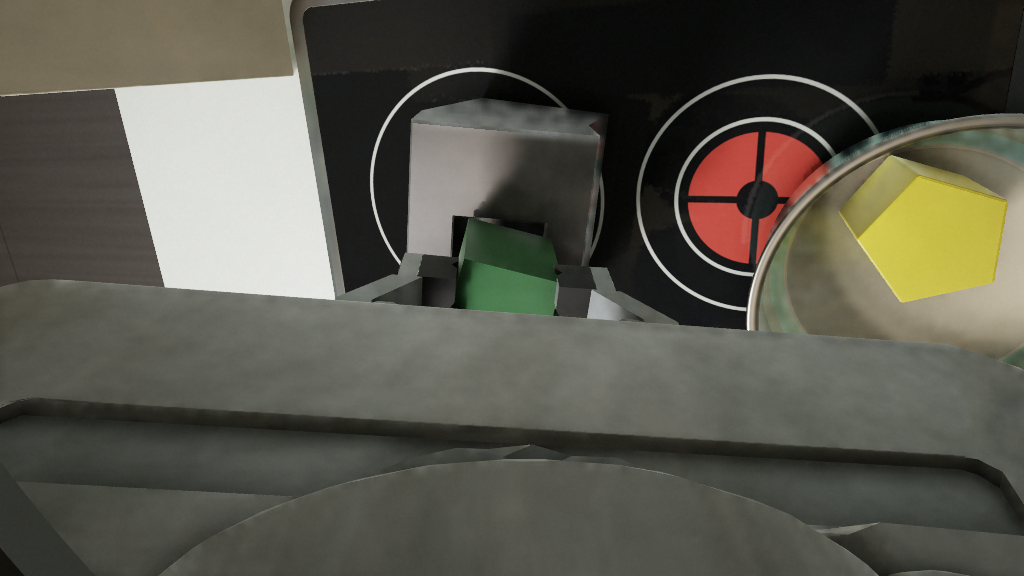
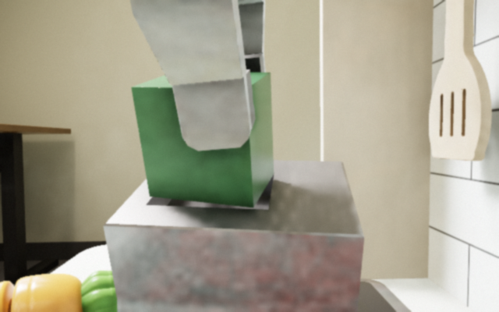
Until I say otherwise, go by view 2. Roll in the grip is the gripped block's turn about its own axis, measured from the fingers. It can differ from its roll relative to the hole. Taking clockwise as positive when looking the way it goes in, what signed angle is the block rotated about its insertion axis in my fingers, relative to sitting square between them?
10°
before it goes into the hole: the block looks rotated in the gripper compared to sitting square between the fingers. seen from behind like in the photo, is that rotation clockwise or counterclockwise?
clockwise
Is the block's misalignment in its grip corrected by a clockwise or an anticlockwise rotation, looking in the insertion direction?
Anticlockwise
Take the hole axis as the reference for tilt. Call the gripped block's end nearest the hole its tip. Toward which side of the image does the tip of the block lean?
Right
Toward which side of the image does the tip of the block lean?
Right
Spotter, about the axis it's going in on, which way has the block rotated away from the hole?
Clockwise
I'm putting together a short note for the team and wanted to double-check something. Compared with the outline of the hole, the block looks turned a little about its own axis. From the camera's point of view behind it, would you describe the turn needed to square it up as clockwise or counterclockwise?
Counterclockwise
